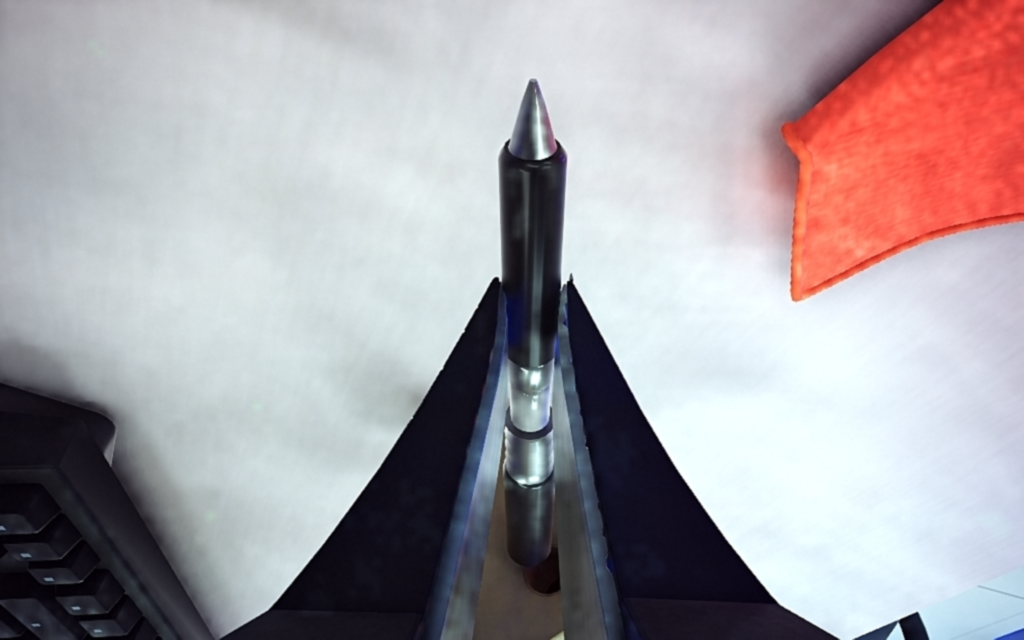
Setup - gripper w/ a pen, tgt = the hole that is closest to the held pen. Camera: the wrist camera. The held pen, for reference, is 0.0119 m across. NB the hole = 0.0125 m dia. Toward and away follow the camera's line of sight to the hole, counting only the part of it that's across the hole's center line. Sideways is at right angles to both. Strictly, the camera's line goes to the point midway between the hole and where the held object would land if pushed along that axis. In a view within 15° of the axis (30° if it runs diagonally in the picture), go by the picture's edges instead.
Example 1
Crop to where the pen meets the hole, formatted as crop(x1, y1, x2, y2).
crop(380, 430, 590, 640)
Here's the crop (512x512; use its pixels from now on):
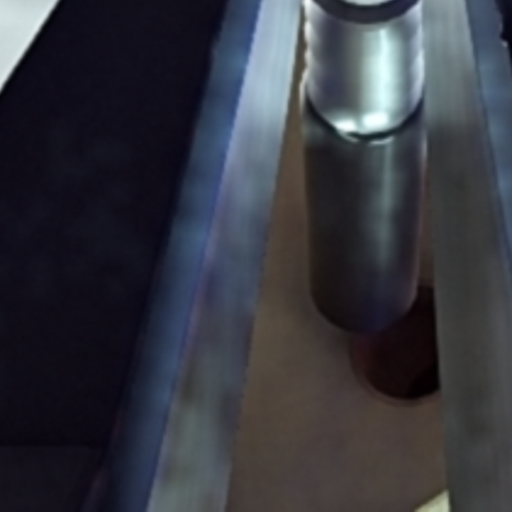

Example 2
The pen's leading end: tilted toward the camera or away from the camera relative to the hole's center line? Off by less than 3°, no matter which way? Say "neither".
Away

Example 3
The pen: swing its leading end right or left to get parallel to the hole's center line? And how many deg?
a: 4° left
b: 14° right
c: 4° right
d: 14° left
b

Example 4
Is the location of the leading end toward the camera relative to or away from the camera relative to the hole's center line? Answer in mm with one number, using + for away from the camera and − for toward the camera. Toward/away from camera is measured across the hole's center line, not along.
7.7

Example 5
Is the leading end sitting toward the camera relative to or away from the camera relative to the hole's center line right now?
Away

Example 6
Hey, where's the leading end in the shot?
[362, 285]

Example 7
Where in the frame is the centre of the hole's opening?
[411, 340]

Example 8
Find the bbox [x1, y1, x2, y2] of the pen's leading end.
[308, 235, 417, 338]

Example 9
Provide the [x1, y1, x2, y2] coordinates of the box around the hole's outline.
[355, 285, 468, 398]

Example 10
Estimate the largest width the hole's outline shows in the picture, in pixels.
119 px

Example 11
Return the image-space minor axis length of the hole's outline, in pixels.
107 px

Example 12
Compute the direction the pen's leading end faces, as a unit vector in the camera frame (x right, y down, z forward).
[0.01, 0.71, 0.71]

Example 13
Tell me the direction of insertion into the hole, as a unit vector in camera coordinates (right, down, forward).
[0.30, 0.68, 0.67]

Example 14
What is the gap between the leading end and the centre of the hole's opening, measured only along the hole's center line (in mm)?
1.6 mm

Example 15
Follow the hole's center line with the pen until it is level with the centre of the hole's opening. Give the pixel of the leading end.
[366, 292]

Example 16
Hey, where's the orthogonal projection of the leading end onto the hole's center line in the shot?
[407, 334]

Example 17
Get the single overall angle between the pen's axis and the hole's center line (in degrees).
16°
